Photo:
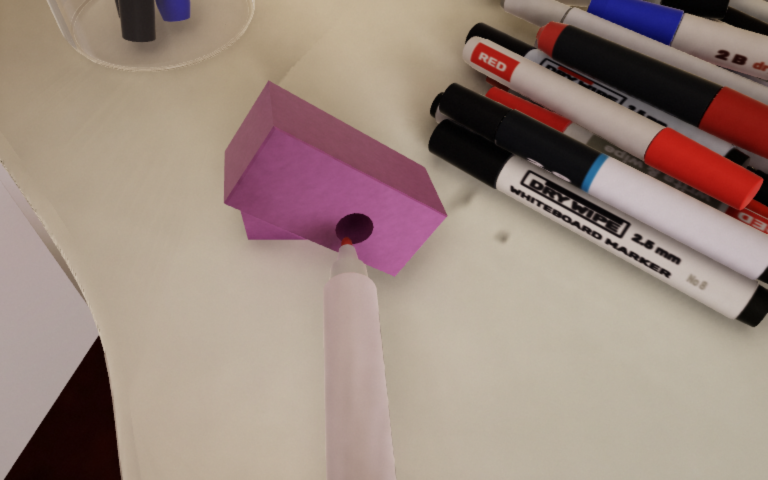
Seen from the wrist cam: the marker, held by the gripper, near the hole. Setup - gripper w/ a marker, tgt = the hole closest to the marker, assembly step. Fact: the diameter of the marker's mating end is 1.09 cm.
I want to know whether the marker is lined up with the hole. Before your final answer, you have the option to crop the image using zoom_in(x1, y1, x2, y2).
zoom_in(260, 190, 410, 340)
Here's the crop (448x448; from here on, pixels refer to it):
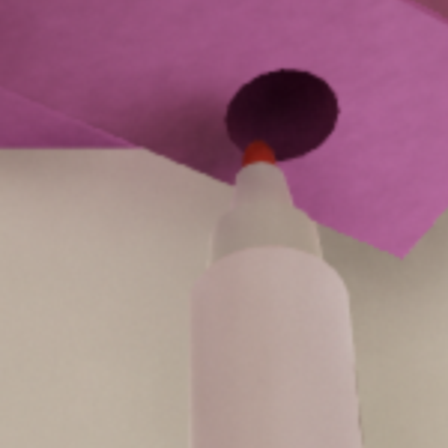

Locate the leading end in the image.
[257, 143]

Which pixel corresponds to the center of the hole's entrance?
[282, 116]

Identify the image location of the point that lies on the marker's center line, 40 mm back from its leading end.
[276, 438]

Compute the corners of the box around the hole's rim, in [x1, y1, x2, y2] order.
[226, 69, 338, 160]

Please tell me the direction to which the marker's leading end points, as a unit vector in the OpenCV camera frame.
[-0.09, -0.64, 0.76]

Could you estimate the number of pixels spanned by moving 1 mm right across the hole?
9.6

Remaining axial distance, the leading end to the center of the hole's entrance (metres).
0.0036 m

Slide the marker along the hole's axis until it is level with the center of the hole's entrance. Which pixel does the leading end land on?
[252, 121]

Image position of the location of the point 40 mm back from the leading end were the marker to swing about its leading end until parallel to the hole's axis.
[324, 425]

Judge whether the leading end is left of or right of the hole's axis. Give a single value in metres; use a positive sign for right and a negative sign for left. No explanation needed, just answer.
-0.0031

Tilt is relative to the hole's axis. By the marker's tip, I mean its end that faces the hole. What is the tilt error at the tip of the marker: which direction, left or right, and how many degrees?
Right, 6°

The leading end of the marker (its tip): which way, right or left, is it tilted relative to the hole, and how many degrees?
Right, 6°
